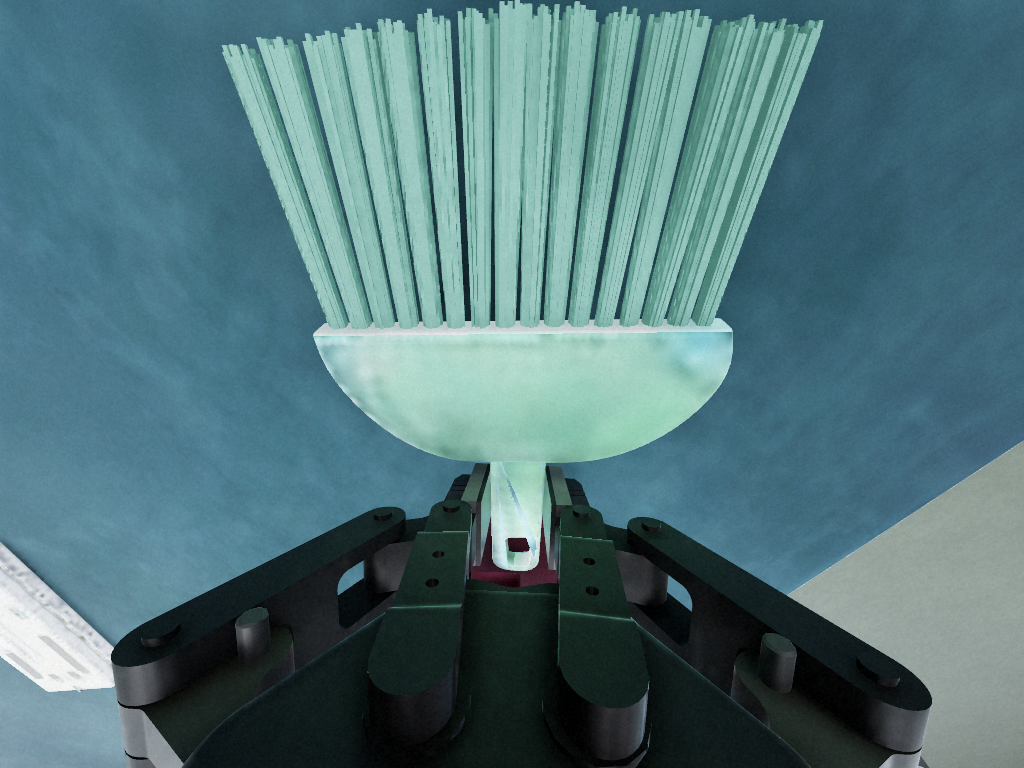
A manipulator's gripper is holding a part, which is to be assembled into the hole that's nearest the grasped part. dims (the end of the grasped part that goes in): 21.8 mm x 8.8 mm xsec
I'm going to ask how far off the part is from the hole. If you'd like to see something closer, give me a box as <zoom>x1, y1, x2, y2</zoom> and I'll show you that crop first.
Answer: <zoom>390, 400, 620, 630</zoom>
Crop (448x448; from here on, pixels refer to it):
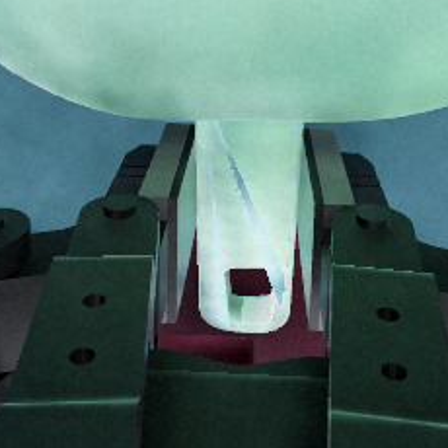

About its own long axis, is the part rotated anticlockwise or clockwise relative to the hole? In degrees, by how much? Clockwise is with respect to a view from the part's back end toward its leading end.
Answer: 1° clockwise

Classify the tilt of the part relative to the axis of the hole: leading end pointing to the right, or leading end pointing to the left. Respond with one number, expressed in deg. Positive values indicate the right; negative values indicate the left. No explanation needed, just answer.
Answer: 1

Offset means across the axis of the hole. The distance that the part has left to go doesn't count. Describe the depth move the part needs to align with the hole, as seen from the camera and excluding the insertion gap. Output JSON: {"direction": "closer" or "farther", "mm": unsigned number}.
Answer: {"direction": "closer", "mm": 11.1}

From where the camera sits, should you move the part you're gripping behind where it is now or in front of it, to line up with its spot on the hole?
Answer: In front

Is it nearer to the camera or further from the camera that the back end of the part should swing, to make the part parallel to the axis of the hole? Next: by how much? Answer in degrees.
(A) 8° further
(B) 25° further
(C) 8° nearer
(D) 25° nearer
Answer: A
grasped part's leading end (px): (245,318)
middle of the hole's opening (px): (197,361)
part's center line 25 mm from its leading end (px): (247,256)
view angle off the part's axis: 31°
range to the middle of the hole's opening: 19.6 cm
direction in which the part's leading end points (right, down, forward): [-0.01, 0.83, 0.55]
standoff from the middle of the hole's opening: 1.0 mm
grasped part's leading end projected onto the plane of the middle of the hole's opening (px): (245,321)
